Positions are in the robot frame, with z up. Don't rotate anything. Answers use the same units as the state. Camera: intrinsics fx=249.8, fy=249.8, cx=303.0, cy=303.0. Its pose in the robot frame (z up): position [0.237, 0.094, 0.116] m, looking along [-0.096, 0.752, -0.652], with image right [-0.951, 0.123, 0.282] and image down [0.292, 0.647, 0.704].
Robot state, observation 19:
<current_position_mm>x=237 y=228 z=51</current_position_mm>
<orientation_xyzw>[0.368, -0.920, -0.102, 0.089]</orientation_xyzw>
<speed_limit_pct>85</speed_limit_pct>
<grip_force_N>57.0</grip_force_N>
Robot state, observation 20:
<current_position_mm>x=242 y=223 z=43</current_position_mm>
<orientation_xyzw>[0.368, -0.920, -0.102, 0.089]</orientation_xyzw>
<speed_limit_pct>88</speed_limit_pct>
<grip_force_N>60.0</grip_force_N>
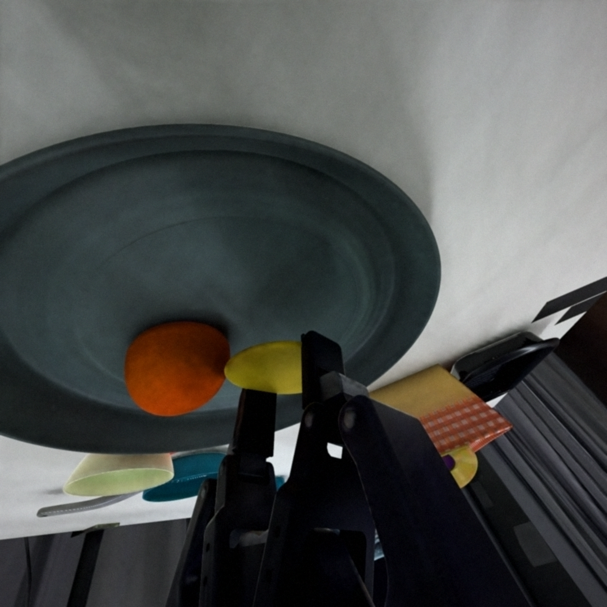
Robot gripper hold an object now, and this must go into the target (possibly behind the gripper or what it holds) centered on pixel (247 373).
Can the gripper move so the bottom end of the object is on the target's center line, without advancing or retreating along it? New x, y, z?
x=267 y=232 z=43
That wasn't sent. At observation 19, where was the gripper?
x=237 y=228 z=51
